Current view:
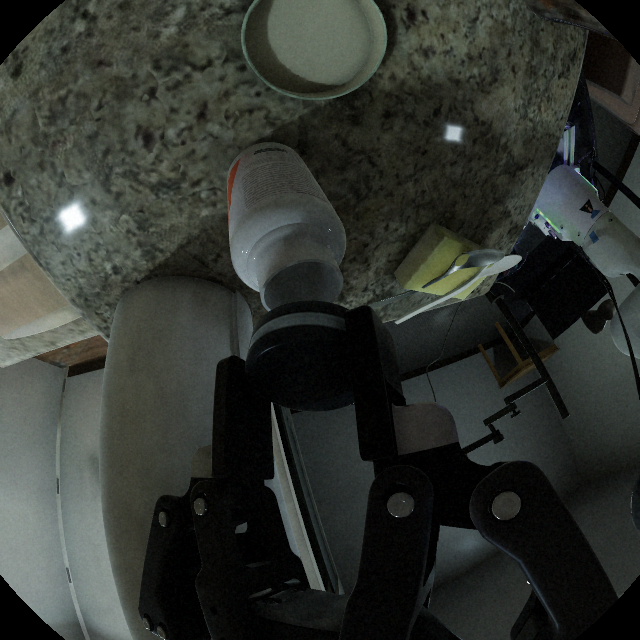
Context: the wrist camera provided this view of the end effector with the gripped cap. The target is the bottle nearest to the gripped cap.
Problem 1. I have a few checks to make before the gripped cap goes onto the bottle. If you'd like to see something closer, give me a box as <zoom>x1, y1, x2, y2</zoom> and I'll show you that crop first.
<zoom>160, 220, 400, 460</zoom>
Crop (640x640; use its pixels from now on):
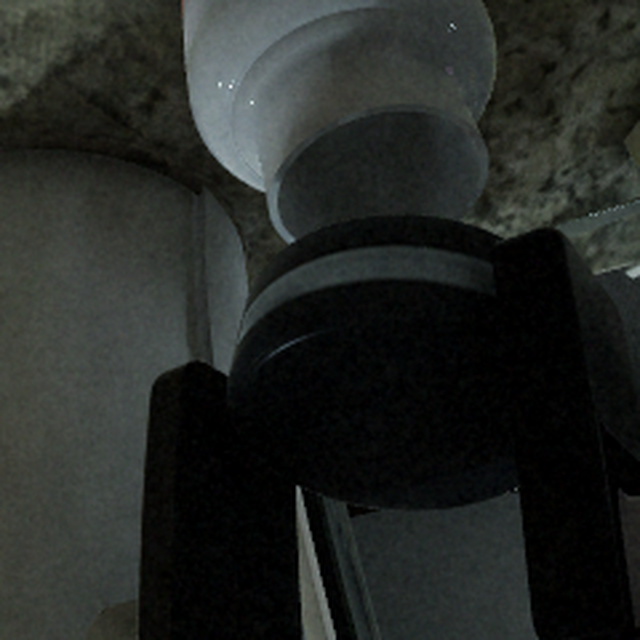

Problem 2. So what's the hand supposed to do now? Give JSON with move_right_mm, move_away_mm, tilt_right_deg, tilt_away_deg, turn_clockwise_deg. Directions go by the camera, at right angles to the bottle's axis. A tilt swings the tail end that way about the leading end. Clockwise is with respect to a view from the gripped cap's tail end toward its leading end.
{"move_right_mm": 2.7, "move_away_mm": -1.6, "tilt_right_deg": 15, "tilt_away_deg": 14, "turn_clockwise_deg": 0}
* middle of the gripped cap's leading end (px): [406, 337]
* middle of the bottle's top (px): [381, 191]
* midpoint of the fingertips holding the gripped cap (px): [376, 335]
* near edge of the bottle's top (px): [357, 110]
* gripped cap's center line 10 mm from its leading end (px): [403, 402]
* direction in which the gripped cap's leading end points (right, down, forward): [0.02, -0.68, 0.73]
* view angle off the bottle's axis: 49°
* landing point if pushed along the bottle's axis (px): [365, 203]
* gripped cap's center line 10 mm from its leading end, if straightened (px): [428, 408]
